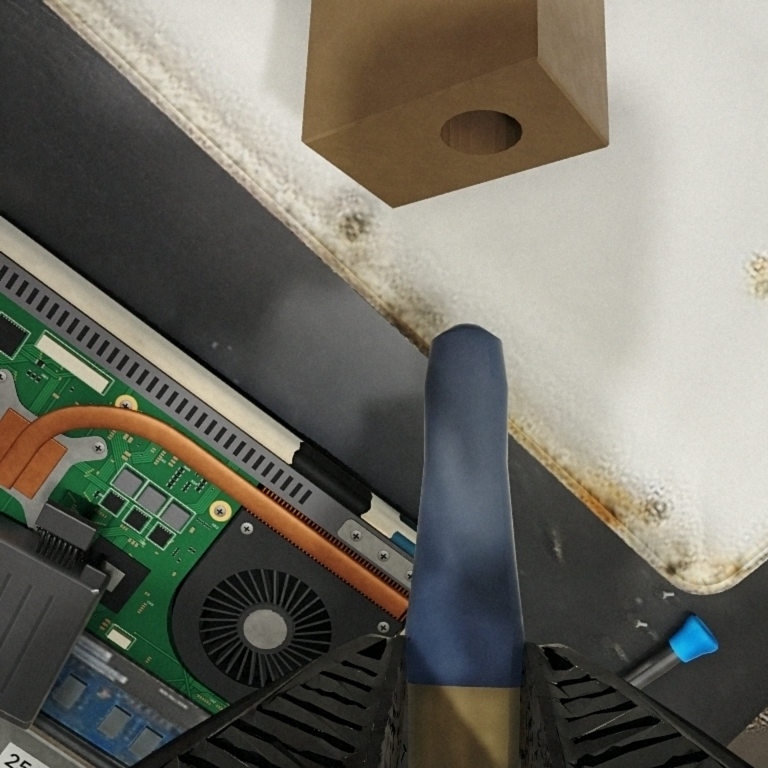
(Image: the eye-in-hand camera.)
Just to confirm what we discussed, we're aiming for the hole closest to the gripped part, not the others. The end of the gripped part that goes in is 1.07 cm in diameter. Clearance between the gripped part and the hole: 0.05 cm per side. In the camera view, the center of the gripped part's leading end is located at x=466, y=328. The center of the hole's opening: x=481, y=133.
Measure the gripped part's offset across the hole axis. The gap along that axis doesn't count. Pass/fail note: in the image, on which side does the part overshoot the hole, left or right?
Left

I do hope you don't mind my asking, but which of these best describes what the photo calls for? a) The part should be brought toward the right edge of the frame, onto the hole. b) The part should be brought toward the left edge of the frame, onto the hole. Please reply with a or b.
a

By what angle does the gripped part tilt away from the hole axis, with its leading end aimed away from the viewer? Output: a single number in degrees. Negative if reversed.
-1

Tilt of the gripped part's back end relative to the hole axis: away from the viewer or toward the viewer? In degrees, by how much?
away, 1 degree

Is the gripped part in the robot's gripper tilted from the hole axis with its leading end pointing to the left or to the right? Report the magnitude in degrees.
0 degrees

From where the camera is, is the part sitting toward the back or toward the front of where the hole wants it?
front

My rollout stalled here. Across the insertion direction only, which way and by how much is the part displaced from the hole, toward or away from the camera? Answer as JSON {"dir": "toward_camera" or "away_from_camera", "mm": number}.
{"dir": "toward_camera", "mm": 4}
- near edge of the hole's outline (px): x=481, y=109
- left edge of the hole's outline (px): x=440, y=134
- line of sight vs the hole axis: 58 degrees
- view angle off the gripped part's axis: 70 degrees
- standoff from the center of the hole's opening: 31 mm
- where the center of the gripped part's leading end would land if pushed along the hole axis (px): x=469, y=118
